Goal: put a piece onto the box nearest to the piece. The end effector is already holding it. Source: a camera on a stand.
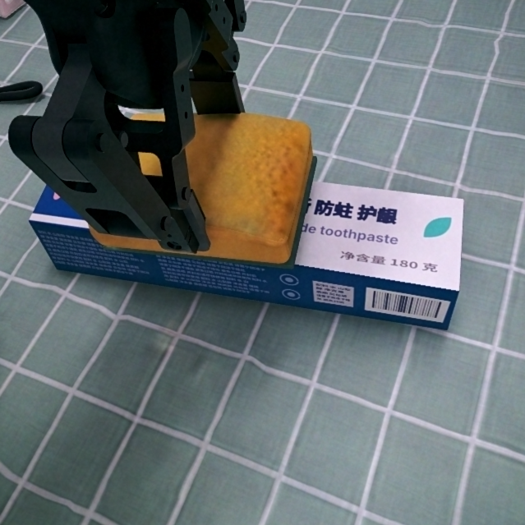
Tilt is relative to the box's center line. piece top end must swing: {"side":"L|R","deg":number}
{"side":"R","deg":2}

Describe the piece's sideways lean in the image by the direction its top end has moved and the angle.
Left, 2°

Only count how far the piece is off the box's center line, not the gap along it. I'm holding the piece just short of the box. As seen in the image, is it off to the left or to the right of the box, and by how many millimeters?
To the left, 9.4 mm

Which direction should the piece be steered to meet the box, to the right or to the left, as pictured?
It should be steered to the right.

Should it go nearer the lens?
Yes

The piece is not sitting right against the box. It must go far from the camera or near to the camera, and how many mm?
Near to the camera, by 4.7 mm.
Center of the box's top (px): (233, 211)
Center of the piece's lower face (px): (211, 204)
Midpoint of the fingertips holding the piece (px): (209, 183)
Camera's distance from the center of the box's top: 27.5 cm
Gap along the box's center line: 4.2 mm
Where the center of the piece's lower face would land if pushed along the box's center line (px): (213, 209)
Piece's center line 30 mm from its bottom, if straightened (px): (198, 165)
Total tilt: 3°
